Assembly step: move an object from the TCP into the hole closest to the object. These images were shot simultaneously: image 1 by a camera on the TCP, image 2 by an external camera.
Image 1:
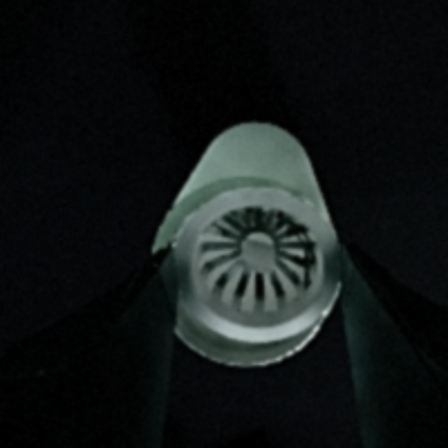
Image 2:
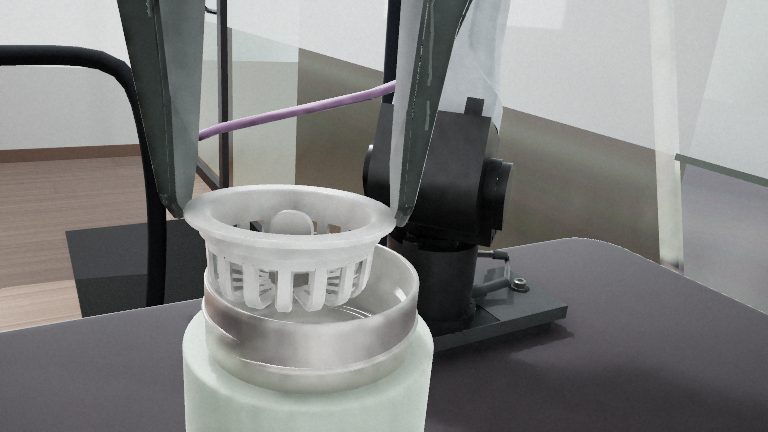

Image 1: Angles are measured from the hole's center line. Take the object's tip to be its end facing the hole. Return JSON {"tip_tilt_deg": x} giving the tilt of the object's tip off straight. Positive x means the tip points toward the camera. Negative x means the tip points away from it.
{"tip_tilt_deg": 4}

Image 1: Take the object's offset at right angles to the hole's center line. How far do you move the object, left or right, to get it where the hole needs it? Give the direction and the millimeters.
3.1 mm left

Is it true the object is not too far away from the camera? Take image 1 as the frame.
Yes

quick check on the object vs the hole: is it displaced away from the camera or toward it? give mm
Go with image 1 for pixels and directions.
toward the camera, 15.7 mm

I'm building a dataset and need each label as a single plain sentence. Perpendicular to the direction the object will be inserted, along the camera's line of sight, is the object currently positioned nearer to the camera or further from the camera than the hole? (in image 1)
It is positioned nearer to the camera.
